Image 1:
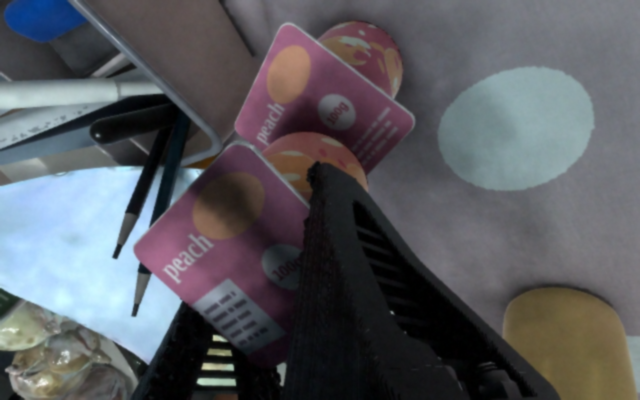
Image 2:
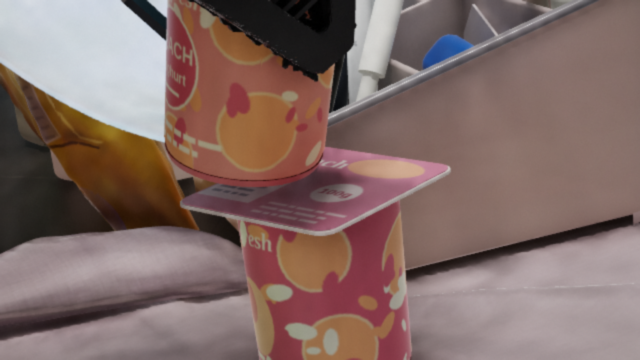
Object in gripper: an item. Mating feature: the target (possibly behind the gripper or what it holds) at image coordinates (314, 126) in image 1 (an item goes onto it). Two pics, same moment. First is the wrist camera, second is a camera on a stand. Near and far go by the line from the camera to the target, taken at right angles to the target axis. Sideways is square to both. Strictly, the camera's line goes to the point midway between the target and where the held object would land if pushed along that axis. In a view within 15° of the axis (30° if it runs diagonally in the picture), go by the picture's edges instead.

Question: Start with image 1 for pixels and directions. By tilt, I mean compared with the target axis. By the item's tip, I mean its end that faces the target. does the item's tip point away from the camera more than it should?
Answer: yes
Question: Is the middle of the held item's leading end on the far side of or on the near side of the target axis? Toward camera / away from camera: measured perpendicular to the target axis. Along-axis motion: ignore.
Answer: Far side
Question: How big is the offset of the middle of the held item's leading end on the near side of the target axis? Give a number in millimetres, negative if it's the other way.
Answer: -16.0
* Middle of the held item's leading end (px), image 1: [313, 182]
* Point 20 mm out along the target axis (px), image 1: [295, 151]
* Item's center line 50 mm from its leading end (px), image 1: [270, 248]
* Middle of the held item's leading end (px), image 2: [243, 153]
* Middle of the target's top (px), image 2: [315, 183]
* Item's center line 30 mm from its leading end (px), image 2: [250, 61]
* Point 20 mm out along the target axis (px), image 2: [308, 121]
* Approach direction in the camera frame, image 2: [0.11, 0.94, 0.31]
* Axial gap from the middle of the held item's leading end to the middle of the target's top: 12.3 mm
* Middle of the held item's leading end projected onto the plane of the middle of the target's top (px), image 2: [249, 190]
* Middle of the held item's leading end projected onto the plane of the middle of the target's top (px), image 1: [323, 166]
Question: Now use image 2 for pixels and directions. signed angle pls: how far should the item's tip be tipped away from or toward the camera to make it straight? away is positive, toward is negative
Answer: -8°
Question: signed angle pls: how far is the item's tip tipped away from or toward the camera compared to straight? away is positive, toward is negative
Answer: +8°
